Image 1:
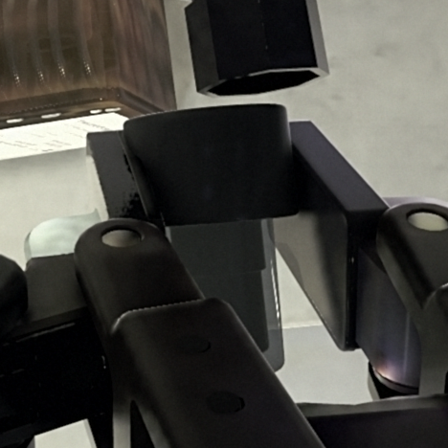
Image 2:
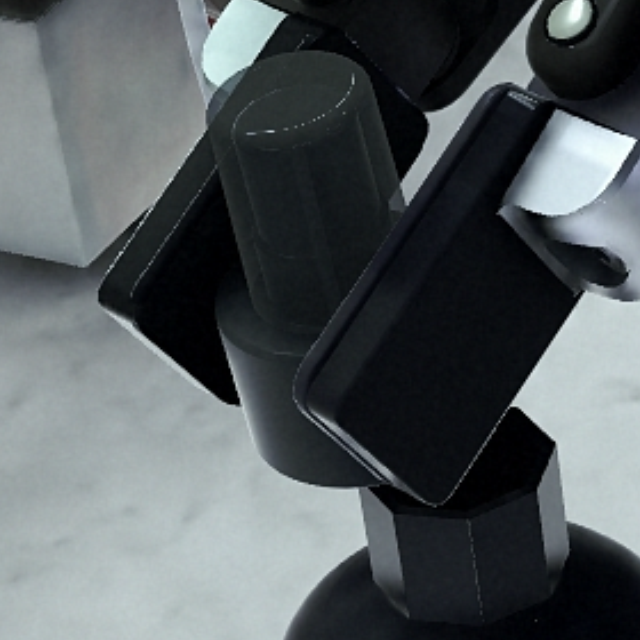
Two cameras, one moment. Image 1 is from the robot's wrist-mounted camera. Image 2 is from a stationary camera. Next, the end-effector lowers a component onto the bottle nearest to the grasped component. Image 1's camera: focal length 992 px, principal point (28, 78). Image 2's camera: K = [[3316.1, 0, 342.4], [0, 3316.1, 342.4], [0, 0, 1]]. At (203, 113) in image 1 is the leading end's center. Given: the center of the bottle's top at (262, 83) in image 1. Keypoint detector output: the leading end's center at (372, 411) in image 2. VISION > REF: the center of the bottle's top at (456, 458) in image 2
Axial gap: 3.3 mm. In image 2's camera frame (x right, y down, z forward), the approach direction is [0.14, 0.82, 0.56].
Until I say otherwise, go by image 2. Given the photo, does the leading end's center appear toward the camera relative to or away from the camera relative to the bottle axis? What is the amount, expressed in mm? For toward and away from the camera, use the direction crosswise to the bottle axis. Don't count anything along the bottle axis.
away, 5.8 mm
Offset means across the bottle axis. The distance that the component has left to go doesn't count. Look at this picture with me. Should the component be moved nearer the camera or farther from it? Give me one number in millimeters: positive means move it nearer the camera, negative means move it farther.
+5.8 mm
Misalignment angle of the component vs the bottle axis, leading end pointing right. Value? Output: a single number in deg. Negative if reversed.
5
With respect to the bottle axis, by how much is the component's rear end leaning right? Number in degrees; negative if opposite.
-5
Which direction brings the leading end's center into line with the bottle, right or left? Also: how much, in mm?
right, 7.9 mm
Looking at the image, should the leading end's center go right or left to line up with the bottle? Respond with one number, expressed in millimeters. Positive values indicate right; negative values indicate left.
7.9
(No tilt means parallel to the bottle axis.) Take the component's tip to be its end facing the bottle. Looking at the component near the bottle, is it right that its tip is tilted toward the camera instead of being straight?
No
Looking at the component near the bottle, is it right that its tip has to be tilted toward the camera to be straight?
Yes
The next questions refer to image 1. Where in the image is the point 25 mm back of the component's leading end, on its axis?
(220, 271)
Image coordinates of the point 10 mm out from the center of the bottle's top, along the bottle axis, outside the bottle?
(272, 145)
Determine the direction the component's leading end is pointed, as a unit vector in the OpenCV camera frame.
[-0.08, -0.99, 0.13]
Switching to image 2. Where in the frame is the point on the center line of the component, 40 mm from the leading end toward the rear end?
(286, 94)
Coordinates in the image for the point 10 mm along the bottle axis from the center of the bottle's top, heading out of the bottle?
(444, 380)
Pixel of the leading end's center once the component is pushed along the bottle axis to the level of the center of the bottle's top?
(376, 437)
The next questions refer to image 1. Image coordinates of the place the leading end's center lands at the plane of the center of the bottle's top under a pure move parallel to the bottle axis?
(200, 93)
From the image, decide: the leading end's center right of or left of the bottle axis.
left
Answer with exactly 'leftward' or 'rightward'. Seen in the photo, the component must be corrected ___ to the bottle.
rightward
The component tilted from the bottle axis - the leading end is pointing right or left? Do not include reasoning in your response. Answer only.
right
